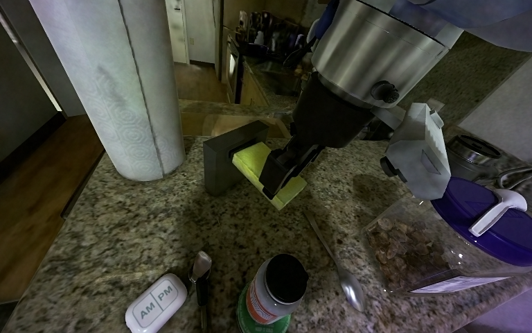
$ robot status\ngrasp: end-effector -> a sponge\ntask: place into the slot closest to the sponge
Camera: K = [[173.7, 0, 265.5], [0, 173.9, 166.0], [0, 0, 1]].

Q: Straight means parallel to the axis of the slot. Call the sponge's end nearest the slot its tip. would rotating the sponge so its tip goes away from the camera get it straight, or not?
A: yes
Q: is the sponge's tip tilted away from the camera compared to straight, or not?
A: no
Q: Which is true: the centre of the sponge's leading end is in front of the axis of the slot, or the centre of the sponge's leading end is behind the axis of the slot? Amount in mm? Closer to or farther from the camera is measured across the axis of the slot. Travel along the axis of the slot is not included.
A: Can't tell exactly from this view: probably between 20.0 mm in front and 5.0 mm in front. A closer look or another angle would help.
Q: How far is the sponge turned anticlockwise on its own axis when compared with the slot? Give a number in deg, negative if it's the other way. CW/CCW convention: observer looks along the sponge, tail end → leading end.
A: 0
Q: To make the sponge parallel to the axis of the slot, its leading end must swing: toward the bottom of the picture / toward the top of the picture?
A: down
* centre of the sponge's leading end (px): (246, 150)
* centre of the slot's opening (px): (242, 148)
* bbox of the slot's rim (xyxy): [228, 137, 256, 161]
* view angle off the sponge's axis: 65°
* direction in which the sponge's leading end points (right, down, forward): [-0.69, -0.66, 0.29]
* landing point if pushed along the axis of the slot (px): (241, 146)
